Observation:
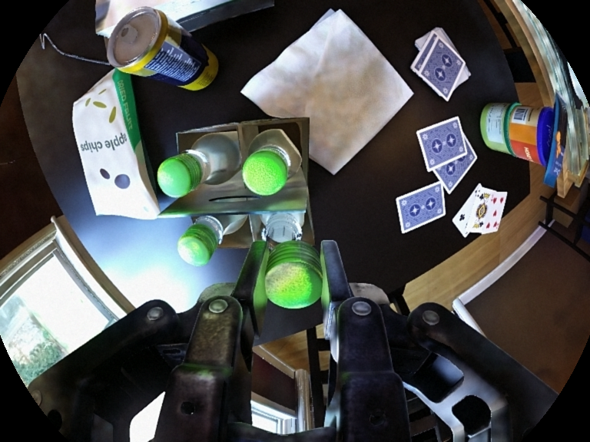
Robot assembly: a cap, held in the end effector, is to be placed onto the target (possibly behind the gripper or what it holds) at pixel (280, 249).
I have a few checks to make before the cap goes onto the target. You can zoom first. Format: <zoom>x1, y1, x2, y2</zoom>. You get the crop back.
<zoom>180, 150, 350, 320</zoom>
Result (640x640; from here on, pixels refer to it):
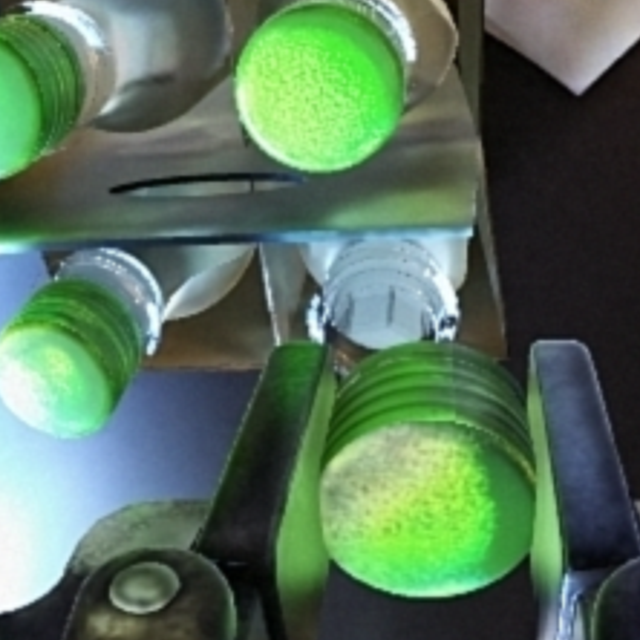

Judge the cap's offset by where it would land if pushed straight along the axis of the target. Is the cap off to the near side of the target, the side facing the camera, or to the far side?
near
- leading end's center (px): [428, 430]
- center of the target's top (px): [378, 374]
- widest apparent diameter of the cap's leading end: 206 px
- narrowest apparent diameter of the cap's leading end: 171 px
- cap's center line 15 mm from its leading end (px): [428, 505]
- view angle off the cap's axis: 33°
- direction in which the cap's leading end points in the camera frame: [0.00, -0.38, 0.93]
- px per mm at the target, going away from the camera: 5.0
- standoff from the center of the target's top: 35 mm
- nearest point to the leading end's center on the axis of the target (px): [369, 510]
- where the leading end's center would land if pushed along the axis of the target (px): [424, 304]
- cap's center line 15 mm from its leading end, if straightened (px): [430, 508]
